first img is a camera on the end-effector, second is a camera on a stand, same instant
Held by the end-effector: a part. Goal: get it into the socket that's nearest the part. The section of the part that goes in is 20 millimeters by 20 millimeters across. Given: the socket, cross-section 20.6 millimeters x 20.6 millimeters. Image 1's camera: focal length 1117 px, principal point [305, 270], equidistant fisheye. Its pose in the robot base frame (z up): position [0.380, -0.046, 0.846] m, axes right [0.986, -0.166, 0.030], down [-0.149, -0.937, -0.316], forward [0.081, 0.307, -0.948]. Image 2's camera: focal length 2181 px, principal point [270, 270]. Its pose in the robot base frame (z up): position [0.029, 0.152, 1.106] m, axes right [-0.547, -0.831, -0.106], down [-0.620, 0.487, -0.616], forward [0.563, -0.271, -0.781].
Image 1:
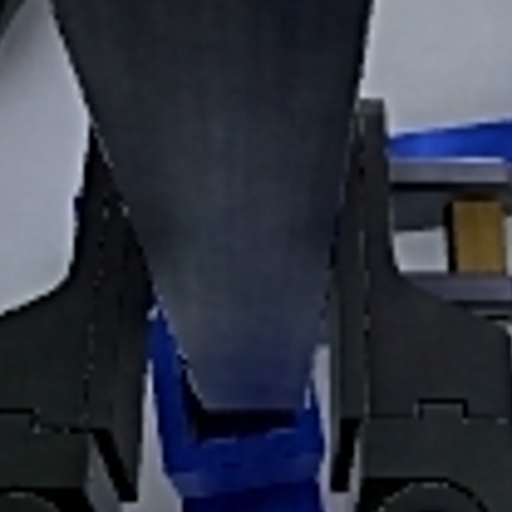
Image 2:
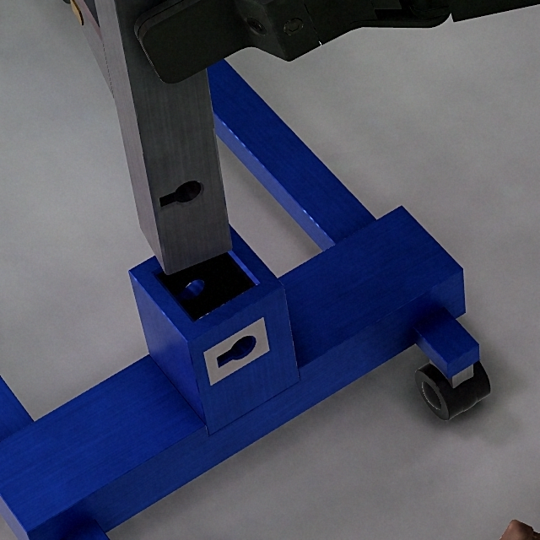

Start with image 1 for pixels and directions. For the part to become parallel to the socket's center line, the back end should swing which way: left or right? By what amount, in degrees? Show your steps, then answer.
Bottom at [254, 358]
50 mm back along its center line: [248, 283]
If it were straight, that would be at [250, 274]
The difference has a component of 1.8 px left
At about 6.97 px/mm, that's 1.8 / 6.97 = 0.3 mm
Its back end leans asin(0.3 / 50) = 0° that way
=> 0 degrees
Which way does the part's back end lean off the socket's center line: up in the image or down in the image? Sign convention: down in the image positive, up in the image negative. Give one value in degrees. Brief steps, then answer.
Bottom at [254, 358]
50 mm back along its center line: [248, 283]
If it were straight, that would be at [250, 274]
The difference has a component of 8.5 px down in the image
At about 6.64 px/mm, that's 8.5 / 6.64 = 1.3 mm
Its back end leans asin(1.3 / 50) = 1° that way, so its bottom points up in the image
=> 1
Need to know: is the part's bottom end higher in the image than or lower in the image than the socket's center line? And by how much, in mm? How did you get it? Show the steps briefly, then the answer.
Bottom at [254, 358], socket at [233, 384]
Gap along the axis ≈ 13.5 mm
Pushed straight in, it lands at [255, 375]
Its miss has a component of 9.6 px up in the image
Scale that way ≈ 4.92 px/mm
Offset = 9.6 / 4.92 = 2.0 mm
=> higher, 2.0 mm
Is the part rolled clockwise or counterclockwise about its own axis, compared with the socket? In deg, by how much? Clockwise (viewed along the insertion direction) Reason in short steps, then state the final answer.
Across its bottom, its midline runs from [201, 358] to [308, 358]
Matched to the socket, that would run from [201, 366] to [307, 350]
So it's rolled about 9° clockwise
=> clockwise, 9 degrees
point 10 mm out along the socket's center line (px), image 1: [231, 372]
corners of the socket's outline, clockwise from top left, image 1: [172, 340], [277, 324], [295, 428], [187, 445]
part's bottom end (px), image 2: [186, 239]
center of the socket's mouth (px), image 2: [205, 277]
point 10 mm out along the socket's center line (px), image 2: [200, 255]
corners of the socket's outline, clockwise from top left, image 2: [153, 272], [216, 236], [257, 282], [193, 320]
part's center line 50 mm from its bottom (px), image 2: [165, 116]
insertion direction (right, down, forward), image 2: [0.11, 0.62, 0.78]
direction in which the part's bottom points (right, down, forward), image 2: [0.08, 0.62, 0.78]
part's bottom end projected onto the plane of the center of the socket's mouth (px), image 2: [193, 269]
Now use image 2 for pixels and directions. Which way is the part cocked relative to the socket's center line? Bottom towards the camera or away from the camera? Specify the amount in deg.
0 degrees
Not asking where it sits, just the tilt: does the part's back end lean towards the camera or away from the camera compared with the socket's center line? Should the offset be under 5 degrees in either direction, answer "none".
none
